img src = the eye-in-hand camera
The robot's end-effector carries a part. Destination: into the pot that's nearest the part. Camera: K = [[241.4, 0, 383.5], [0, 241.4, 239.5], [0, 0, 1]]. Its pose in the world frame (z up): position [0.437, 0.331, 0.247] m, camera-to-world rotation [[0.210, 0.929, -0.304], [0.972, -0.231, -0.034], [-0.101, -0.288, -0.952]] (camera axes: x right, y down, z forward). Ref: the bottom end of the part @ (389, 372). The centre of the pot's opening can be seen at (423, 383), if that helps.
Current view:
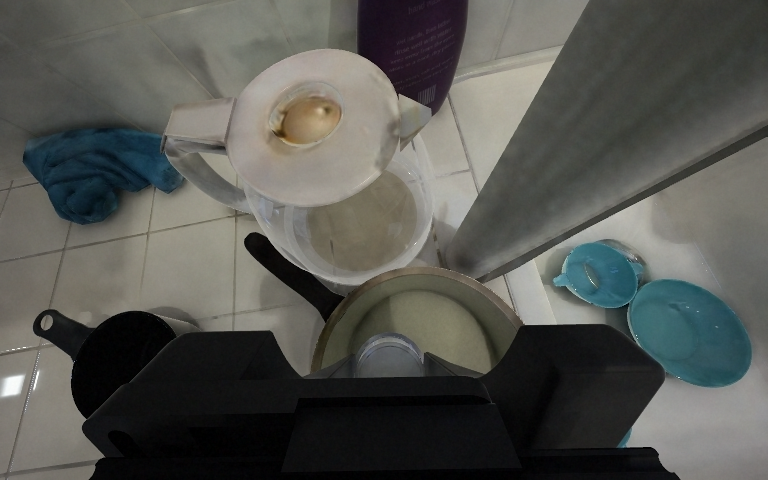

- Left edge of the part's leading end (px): (352, 371)
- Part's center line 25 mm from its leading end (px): (389, 376)
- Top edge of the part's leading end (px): (389, 332)
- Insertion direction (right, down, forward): [0.10, 0.29, 0.95]
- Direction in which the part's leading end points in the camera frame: [0.02, 0.40, 0.92]

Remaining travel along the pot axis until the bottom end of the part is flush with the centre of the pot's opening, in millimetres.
Can't tell exactly when looking along the axis: probably 0 to 9 mm. A look from the side would settle it.
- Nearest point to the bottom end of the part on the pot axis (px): (424, 385)
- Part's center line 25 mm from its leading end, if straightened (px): (386, 382)
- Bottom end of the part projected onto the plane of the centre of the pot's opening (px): (390, 370)

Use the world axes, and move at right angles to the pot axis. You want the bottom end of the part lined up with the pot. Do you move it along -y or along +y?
+y

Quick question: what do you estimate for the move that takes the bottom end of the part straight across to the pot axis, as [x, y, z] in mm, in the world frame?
[12.1, 20.9, 0.0]

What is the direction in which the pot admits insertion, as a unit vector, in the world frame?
[0.00, 0.00, -1.00]

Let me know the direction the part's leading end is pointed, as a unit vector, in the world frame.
[0.10, -0.11, -0.99]

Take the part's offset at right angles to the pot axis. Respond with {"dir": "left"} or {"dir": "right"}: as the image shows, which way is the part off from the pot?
{"dir": "left"}

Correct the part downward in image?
Yes

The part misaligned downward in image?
No

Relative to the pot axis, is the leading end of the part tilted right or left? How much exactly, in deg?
Left, 5°

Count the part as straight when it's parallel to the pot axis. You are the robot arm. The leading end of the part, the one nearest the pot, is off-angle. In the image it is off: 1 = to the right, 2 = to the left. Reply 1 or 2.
2

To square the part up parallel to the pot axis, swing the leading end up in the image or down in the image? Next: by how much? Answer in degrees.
Up, 7°
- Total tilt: 8°
